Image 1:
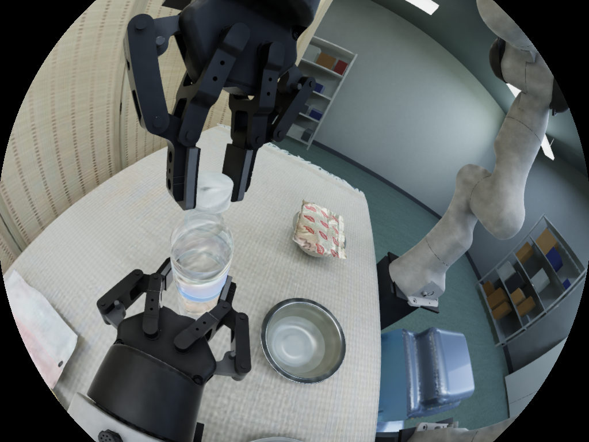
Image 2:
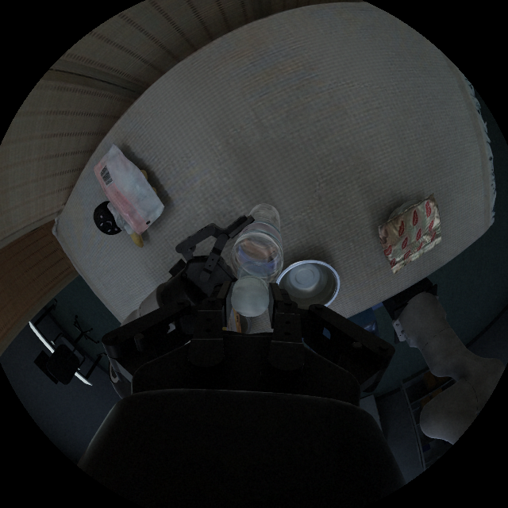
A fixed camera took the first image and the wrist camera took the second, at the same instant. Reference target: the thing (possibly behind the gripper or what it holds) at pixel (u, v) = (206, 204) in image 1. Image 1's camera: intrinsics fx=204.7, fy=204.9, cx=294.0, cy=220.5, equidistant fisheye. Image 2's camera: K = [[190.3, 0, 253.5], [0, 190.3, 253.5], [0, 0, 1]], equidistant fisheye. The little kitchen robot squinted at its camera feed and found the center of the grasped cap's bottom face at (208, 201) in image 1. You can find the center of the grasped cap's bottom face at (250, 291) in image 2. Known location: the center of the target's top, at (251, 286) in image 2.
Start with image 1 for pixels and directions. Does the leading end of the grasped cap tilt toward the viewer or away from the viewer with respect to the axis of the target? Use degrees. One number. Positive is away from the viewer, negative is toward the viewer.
-10
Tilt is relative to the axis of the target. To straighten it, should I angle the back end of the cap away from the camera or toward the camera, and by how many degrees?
Toward the camera, 10 degrees
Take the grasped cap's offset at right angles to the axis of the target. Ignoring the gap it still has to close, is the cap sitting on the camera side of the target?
Yes
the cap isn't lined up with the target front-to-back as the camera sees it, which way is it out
forward, toward the camera
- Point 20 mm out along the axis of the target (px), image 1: (210, 181)
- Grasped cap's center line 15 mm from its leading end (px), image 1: (211, 180)
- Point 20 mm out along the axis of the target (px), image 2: (249, 301)
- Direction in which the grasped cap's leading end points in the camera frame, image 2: [0.02, -0.30, 0.95]
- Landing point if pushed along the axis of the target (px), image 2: (251, 288)
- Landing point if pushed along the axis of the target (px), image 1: (207, 206)
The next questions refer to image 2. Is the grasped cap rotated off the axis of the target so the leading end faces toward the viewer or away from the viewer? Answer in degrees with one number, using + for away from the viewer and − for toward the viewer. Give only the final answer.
+10
